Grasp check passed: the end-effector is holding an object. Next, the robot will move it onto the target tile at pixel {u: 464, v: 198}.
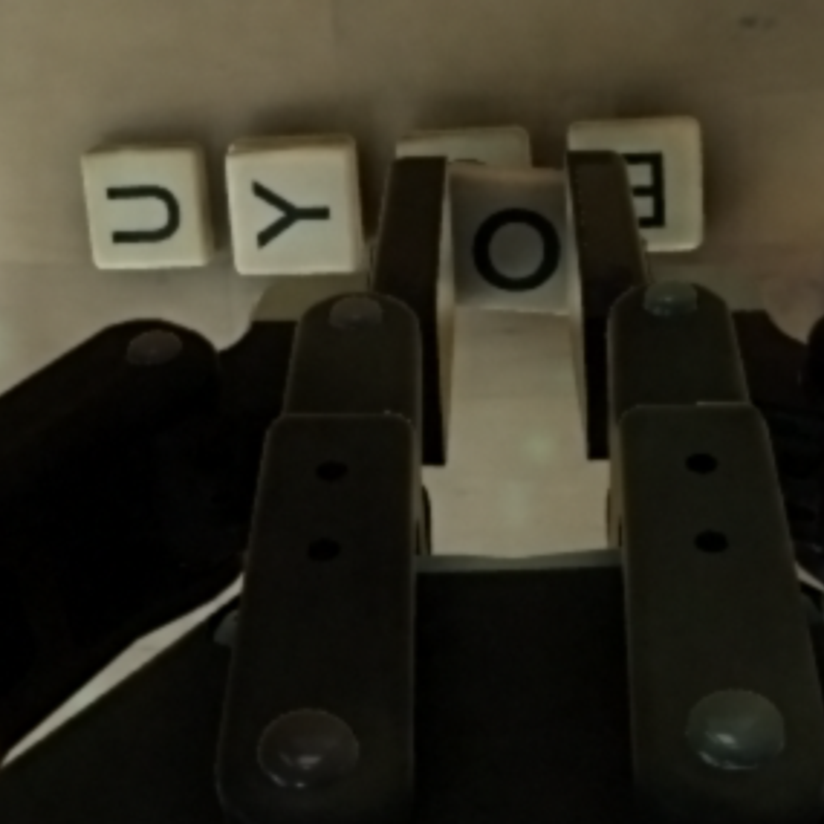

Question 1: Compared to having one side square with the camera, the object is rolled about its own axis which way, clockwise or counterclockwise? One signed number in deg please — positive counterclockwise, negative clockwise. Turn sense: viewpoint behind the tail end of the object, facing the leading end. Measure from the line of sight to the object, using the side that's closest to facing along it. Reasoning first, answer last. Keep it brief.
Across its leading end, its midline runs from x=441, y=226 to x=589, y=238
Square to the camera, that would run from x=441, y=228 to x=589, y=236
So it's rolled about 1° clockwise
Answer: -1
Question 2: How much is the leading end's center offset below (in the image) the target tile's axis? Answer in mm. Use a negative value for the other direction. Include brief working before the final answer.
Leading end at x=515, y=232, target tile at x=464, y=198
Gap along the axis ≈ 23.2 mm
Pushed straight on, it lands at x=521, y=192
Its miss has a component of 7.1 px up in the image
Scale that way ≈ 6.78 px/mm
Offset = 7.1 / 6.78 = 1.0 mm
Answer: -1.0
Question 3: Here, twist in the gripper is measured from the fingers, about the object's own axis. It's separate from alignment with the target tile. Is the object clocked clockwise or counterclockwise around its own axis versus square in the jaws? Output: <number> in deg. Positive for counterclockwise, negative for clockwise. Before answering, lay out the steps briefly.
Across its leading end, its midline runs from x=441, y=226 to x=589, y=238
Square in the fingers, that would run from x=441, y=232 to x=589, y=231
So it's rolled about 6° clockwise
Answer: -6
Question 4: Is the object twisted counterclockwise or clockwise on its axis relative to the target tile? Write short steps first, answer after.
Across its leading end, its midline runs from x=441, y=226 to x=589, y=238
Matched to the target tile, that would run from x=441, y=235 to x=589, y=228
So it's rolled about 8° clockwise
Answer: Clockwise
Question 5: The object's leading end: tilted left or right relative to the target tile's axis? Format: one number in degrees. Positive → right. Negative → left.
-1
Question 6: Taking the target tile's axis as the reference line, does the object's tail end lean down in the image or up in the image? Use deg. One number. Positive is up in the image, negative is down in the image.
-14
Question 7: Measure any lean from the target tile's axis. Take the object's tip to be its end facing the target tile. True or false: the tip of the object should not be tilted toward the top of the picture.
True
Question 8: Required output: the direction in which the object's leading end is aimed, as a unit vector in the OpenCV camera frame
[0.03, -0.37, 0.93]
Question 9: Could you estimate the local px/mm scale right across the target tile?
6.9
